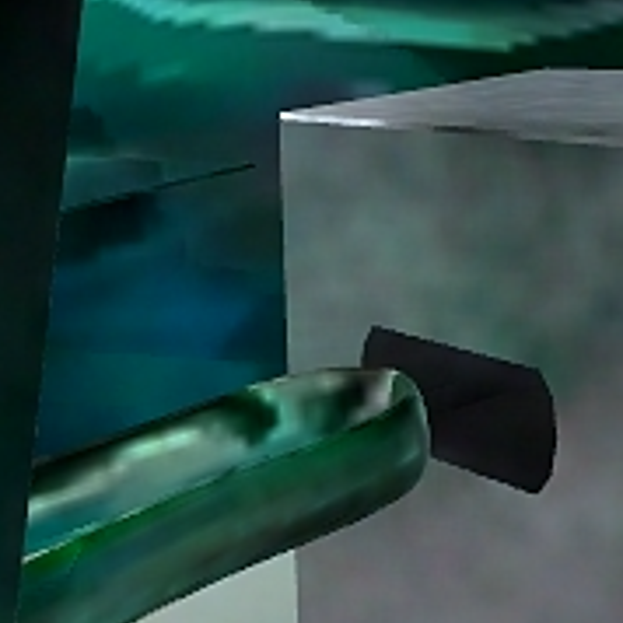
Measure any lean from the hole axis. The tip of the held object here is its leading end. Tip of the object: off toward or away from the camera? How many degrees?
Toward, 3°
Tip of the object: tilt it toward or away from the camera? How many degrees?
Away, 3°
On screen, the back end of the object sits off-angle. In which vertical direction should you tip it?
Up
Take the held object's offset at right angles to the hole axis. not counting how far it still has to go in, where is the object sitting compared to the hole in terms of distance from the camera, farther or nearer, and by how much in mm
farther, 3 mm
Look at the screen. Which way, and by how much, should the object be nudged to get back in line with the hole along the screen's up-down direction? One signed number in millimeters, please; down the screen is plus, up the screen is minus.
+1 mm
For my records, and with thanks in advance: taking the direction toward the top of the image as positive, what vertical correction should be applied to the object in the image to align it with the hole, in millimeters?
-1 mm
